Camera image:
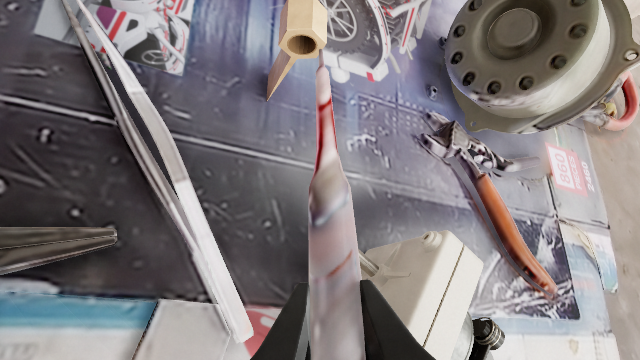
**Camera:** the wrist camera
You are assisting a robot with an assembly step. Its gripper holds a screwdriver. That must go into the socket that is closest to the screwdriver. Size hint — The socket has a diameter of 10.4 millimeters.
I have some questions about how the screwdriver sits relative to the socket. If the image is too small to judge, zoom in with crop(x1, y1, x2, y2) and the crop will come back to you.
crop(250, 30, 360, 140)
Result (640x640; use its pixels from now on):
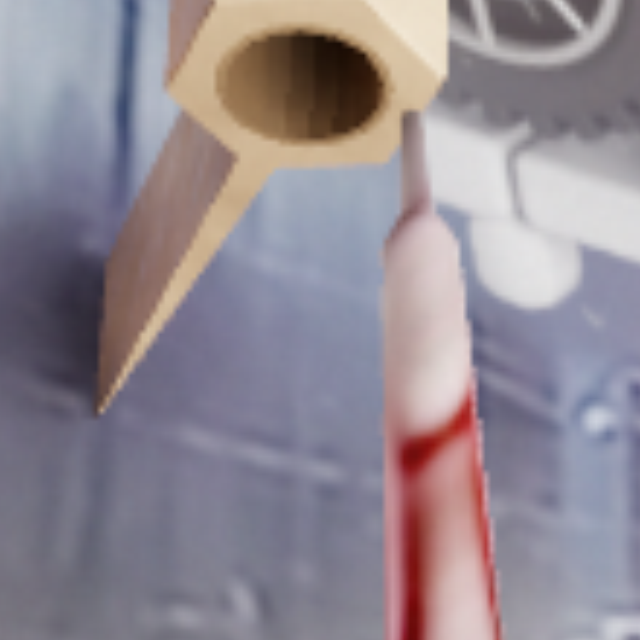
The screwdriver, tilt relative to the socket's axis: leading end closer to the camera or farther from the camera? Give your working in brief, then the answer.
If it were straight, the screwdriver would be seen about 50° from end-on
It's seen about 46° from end-on
Its tail end leans 50 - 46 = 4° closer to the camera, so its leading end points farther from the camera
So: Farther
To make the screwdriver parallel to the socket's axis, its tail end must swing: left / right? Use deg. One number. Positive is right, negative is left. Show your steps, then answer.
Leading end at (411, 115)
30 mm back along its center line: (435, 493)
If it were straight, that would be at (401, 515)
The difference has a component of 32.4 px right
At about 16.54 px/mm, that's 32.4 / 16.54 = 2.0 mm
Its tail end leans asin(2.0 / 30) = 4° that way, so its leading end points left
So: -4
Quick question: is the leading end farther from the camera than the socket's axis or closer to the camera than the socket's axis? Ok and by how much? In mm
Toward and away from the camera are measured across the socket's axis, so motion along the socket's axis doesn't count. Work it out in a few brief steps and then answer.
Leading end at (411, 115), socket at (304, 87)
Gap along the axis ≈ 2.2 mm
Pushed straight in, it lands at (411, 88)
Its miss has a component of 4.1 px closer to the camera
Scale that way ≈ 10.35 px/mm
Offset = 4.1 / 10.35 = 0.4 mm
So: Closer, 0.4 mm
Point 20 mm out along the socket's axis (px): (292, 344)
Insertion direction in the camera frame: [0.02, -0.93, 0.36]
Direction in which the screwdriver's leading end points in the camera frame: [-0.05, -0.90, 0.43]
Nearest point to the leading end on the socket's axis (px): (303, 114)
